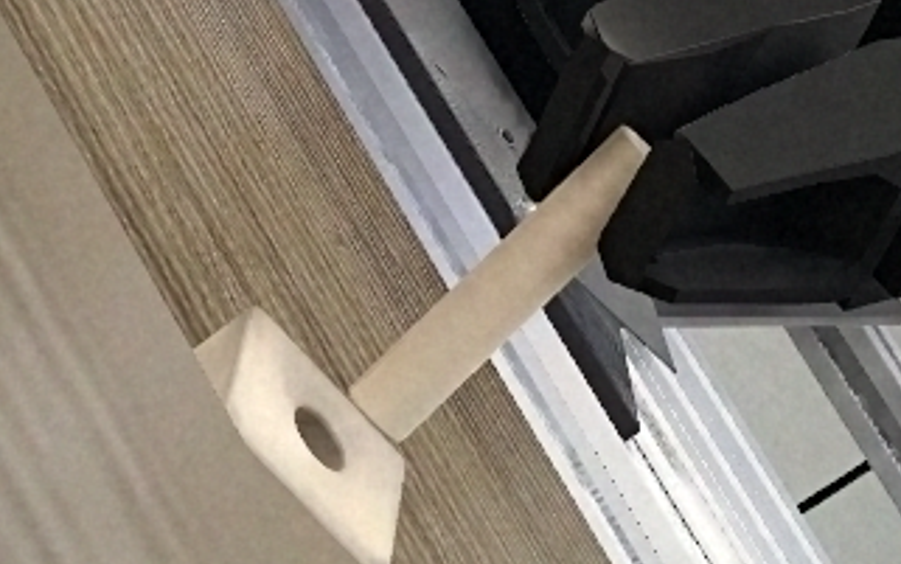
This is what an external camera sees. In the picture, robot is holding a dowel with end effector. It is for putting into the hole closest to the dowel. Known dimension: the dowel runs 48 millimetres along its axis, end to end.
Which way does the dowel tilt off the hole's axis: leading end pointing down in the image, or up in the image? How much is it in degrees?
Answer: Down, 8°
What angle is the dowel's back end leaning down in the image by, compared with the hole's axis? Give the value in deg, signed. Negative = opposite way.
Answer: -8
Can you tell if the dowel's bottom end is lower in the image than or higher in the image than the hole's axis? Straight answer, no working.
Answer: Lower
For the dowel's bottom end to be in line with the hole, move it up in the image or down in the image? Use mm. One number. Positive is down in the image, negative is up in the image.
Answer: -1.7
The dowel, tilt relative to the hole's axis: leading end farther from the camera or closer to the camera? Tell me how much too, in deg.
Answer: Closer, 12°
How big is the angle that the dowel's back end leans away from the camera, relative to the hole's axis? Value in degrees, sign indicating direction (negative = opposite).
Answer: 12
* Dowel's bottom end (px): [373, 416]
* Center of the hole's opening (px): [321, 437]
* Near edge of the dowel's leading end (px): [366, 420]
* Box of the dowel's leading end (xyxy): [346, 389, 399, 444]
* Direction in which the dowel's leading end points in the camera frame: [-0.71, 0.69, 0.14]
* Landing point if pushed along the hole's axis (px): [325, 451]
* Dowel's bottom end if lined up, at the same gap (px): [369, 403]
